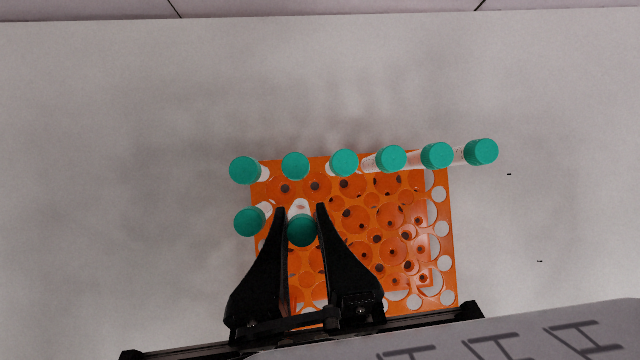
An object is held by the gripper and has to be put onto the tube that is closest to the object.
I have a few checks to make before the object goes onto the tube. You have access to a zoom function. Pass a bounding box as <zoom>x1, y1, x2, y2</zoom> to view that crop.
<zoom>260, 190, 360, 290</zoom>
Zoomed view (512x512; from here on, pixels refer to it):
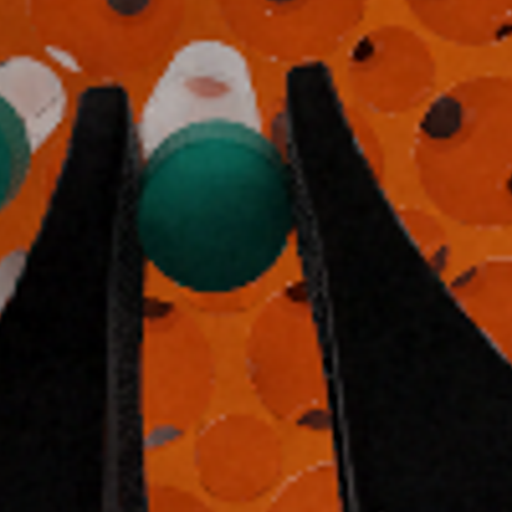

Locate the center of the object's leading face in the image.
[216, 197]

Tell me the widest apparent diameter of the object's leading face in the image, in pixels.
158 px

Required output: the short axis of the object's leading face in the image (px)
154 px

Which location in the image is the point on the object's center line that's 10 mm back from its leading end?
[215, 214]

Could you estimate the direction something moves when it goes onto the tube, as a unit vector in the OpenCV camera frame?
[-0.07, 0.01, 1.00]

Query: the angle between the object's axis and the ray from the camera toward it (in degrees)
12.7°

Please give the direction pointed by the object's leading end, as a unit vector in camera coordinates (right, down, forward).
[-0.07, 0.00, 1.00]

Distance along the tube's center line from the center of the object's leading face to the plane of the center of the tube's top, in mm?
Hard to tell from nearly end-on: roughly 0 to 15 mm. A look from the side would settle it.

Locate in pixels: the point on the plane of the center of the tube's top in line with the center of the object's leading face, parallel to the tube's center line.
[216, 192]

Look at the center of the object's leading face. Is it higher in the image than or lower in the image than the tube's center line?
lower

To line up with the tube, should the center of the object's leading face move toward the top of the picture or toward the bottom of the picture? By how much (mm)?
up, 9.0 mm
